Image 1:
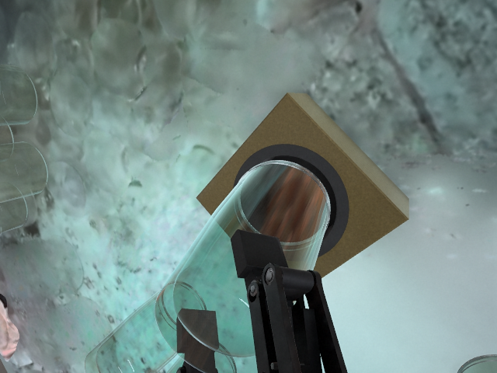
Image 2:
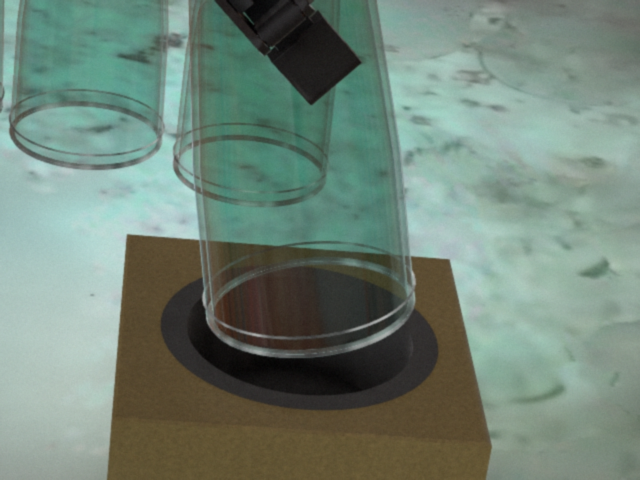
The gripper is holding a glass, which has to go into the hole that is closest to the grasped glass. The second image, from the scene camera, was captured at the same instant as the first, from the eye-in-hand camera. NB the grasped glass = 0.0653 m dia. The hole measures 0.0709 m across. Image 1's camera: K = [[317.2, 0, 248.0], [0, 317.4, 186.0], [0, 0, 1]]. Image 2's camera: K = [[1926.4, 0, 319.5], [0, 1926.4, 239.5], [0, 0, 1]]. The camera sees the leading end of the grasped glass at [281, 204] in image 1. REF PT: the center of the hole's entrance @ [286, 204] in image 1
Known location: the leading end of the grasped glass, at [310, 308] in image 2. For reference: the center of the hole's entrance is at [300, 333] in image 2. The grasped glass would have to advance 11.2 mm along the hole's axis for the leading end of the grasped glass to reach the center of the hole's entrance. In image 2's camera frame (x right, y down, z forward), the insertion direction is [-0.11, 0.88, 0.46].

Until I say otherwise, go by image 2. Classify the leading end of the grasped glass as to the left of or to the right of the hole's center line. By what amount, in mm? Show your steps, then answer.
Leading end at [310, 308], hole at [300, 333]
Gap along the axis ≈ 11.2 mm
Pushed straight in, it lands at [306, 339]
Its miss has a component of 7.4 px to the right
Scale that way ≈ 3.22 px/mm
Offset = 7.4 / 3.22 = 2.3 mm
Answer: 2.3 mm right
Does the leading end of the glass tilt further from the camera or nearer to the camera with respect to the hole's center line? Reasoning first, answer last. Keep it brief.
If it were straight, the glass would be seen about 60° from end-on
It's seen about 63° from end-on
Its rear end leans 63 - 60 = 3° further from the camera, so its leading end points nearer to the camera
Answer: nearer
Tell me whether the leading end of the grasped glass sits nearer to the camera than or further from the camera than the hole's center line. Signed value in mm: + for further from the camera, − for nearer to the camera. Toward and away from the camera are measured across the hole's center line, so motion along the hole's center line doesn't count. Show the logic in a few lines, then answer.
Image 2: leading end at [310, 308], hole at [300, 333]
Image 1: leading end at [281, 204], hole at [286, 204]
Let g be the gap along the axis, d the offset away from image 2's camera, and s the offset to the right in image 2
s ≈ 2.3 mm
In image 2 it looks 8.0 mm out along the axis: 0.86 g + 0.51 d = 8.0
In image 1 it looks 1.9 mm out along the axis: 0.44 g + 0.89 d - 0.08 s = 1.9
Solving: g = 11.2 mm, d = -3.2 mm
Answer: -3.2
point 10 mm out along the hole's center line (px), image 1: [281, 209]
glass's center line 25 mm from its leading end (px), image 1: [271, 223]
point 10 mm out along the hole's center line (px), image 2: [303, 305]
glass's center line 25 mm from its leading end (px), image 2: [303, 234]
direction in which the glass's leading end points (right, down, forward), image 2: [0.08, 0.90, 0.42]
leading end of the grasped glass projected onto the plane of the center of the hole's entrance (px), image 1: [287, 199]
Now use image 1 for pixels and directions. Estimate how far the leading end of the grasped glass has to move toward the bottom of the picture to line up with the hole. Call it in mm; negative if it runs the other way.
3.9
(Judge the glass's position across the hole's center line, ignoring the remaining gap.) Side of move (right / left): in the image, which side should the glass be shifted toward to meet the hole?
Left
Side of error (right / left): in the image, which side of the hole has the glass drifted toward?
Right
